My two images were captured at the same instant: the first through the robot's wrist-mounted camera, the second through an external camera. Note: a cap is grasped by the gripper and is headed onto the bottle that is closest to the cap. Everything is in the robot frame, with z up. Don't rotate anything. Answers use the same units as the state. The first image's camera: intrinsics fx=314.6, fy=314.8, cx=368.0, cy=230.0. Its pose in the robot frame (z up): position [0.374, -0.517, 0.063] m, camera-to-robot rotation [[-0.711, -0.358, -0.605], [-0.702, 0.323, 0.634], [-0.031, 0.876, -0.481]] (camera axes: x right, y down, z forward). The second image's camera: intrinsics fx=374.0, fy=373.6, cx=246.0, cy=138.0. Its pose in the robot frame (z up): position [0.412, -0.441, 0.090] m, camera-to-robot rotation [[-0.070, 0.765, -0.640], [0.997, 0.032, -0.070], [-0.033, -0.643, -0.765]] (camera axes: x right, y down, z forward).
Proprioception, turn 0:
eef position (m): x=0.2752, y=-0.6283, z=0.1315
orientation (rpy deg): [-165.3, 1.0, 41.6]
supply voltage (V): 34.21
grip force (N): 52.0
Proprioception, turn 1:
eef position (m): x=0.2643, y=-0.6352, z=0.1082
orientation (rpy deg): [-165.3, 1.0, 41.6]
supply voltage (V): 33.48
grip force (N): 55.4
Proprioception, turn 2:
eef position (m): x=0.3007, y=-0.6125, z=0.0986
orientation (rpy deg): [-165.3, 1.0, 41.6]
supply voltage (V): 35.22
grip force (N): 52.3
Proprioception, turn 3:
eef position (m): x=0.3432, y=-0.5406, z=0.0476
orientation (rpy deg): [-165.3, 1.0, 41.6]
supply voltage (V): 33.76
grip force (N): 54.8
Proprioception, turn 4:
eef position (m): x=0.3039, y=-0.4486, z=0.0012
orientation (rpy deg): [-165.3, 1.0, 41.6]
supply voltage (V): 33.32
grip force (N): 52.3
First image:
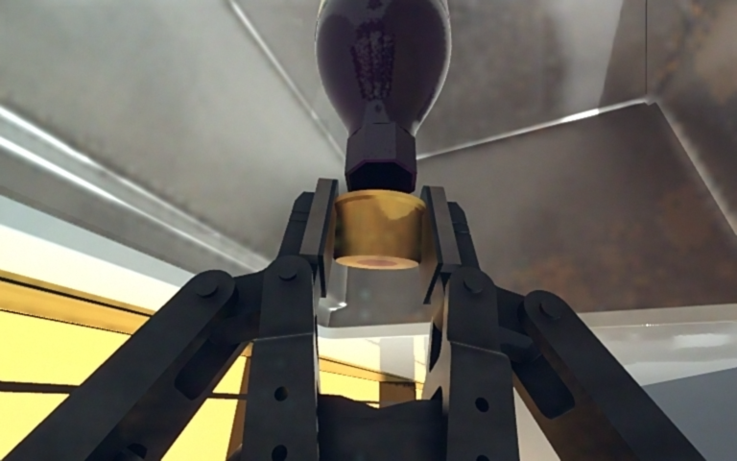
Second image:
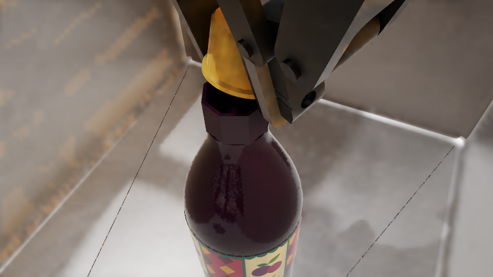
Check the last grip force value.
52.3 N
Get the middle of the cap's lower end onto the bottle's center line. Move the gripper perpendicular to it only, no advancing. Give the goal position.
x=0.3079, y=-0.4530, z=0.0012
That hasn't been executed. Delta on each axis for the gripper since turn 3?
x=-0.0393, y=0.0920, z=-0.0464
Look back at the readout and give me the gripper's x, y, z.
x=0.3039, y=-0.4486, z=0.0012
